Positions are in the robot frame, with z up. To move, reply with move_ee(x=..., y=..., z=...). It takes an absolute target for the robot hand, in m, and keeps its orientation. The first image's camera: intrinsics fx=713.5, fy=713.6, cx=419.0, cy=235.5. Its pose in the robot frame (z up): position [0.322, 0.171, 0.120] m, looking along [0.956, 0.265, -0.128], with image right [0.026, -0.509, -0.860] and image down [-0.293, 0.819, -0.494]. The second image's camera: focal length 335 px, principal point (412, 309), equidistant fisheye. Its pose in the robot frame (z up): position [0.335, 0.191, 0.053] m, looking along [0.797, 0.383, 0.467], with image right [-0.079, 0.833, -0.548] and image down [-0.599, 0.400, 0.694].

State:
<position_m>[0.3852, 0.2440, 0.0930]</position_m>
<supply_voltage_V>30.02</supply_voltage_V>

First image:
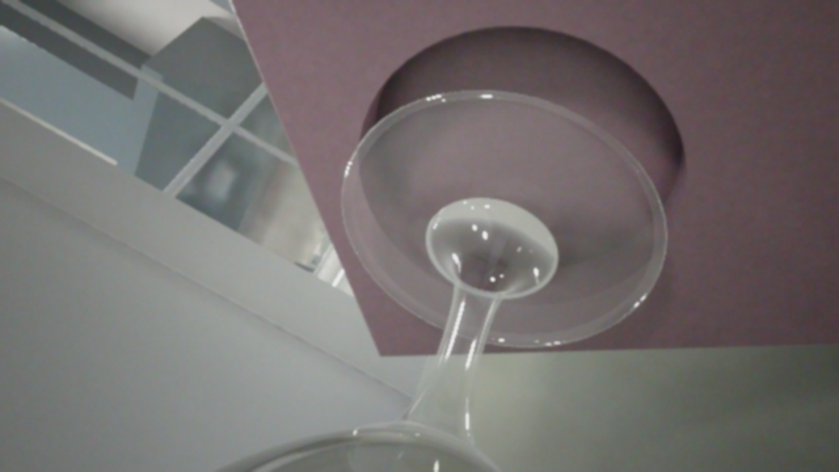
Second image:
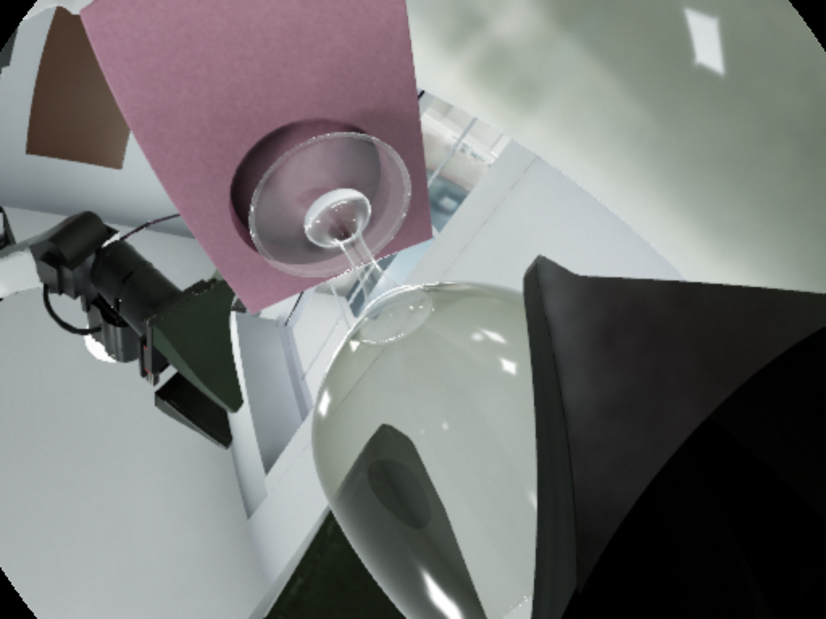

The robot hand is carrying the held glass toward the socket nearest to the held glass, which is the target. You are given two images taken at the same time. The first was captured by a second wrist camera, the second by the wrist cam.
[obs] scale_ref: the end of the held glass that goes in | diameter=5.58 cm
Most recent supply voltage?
30.02 V
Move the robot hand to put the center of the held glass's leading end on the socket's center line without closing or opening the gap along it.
move_ee(x=0.3829, y=0.2388, z=0.0941)
